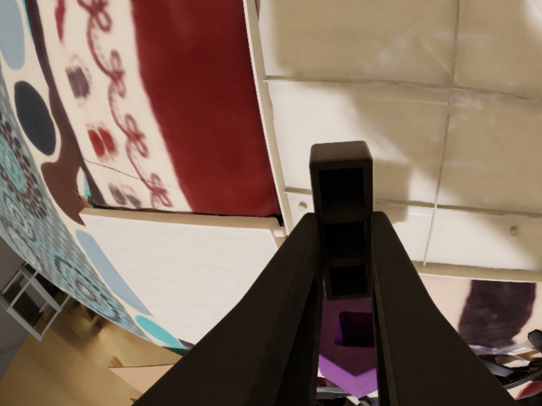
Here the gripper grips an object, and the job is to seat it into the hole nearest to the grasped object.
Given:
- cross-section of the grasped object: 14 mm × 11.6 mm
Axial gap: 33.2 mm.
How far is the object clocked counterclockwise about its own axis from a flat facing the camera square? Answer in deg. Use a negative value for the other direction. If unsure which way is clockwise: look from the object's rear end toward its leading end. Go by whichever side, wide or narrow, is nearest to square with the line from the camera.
2
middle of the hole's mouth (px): (359, 329)
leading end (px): (348, 285)

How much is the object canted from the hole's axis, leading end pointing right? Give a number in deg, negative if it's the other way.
-1

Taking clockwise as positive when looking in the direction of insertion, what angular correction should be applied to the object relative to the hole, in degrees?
11°

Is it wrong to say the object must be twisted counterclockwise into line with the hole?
Yes
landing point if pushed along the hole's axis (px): (353, 333)

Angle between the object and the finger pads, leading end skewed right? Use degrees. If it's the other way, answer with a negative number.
0
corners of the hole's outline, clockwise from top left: (339, 311), (383, 313), (382, 347), (334, 345)

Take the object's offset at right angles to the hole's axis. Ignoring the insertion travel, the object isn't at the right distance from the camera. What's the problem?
It's too close to the camera.

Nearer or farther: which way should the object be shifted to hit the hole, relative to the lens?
Farther

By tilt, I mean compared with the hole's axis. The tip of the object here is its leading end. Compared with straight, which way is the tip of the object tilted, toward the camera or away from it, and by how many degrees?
Toward the camera, 8°

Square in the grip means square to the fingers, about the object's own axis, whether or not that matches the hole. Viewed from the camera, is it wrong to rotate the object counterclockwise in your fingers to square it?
Yes

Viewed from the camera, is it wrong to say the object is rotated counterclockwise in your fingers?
No
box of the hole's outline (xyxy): [334, 311, 383, 347]
